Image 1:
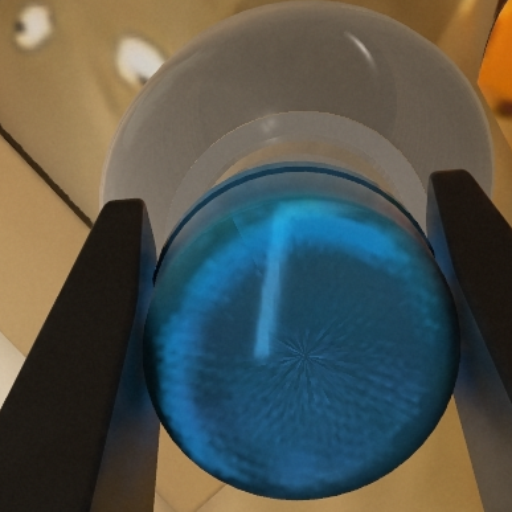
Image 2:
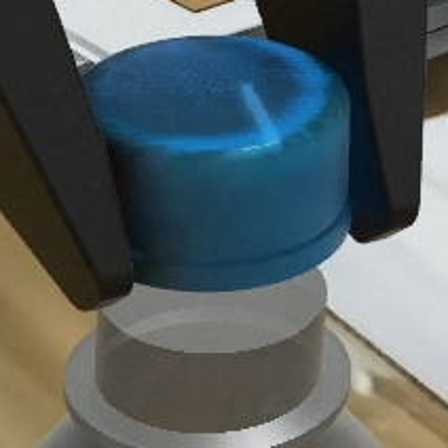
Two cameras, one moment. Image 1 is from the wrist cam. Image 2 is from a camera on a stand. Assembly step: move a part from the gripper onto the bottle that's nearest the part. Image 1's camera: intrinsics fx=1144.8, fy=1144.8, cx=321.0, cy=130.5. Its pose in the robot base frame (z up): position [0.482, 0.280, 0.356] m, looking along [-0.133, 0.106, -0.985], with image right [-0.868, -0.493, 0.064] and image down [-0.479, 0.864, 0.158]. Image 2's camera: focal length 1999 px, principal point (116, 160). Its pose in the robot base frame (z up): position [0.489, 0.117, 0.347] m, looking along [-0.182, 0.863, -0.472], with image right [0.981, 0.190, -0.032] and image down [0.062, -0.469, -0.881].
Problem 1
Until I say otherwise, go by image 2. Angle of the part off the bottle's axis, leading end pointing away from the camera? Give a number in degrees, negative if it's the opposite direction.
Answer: 0
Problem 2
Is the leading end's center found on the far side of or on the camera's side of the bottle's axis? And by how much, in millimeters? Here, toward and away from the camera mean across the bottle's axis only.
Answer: Far side, 2.4 mm
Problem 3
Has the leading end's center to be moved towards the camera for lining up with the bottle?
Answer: Yes
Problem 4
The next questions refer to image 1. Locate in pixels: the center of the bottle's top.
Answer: (298, 263)
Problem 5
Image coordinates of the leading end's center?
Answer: (297, 304)
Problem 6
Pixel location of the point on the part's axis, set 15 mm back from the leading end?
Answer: (305, 351)
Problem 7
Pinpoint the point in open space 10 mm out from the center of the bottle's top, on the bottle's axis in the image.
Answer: (302, 288)
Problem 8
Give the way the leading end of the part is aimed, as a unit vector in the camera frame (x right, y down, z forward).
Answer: [-0.07, -0.16, 0.98]
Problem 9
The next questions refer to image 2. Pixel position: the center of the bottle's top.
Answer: (212, 289)
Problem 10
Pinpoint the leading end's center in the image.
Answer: (208, 217)
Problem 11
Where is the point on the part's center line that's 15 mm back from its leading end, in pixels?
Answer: (206, 98)
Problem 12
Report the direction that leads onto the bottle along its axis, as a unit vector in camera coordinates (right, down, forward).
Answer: [0.03, 0.88, 0.47]
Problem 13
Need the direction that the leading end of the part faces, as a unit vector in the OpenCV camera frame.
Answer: [0.04, 0.88, 0.47]
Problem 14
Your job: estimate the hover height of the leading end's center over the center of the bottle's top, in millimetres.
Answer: 8.0 mm
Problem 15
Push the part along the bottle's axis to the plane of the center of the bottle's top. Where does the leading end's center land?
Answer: (209, 278)
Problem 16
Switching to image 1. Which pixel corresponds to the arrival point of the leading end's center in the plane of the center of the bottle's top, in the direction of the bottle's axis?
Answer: (294, 283)
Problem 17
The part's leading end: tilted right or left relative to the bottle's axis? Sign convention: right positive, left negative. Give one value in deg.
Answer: 0
